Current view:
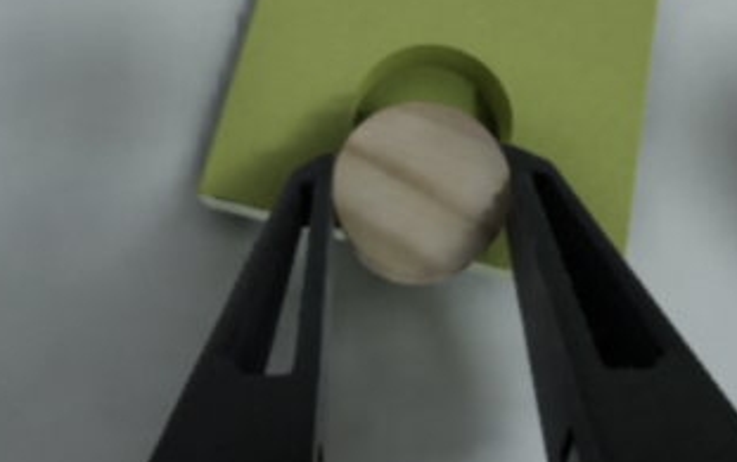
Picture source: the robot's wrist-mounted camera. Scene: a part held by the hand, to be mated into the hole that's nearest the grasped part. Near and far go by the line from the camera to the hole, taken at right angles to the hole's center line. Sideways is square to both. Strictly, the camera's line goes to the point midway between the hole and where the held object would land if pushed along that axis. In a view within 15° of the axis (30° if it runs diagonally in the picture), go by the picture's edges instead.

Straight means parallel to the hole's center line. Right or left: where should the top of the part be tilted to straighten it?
right
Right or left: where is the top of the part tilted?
left
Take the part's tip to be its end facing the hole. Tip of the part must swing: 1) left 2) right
1
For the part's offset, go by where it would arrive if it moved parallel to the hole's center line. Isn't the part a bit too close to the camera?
Yes
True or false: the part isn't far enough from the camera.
True
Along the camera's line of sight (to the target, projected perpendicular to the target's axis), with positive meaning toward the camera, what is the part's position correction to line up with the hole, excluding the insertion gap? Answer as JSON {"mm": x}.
{"mm": -22.0}
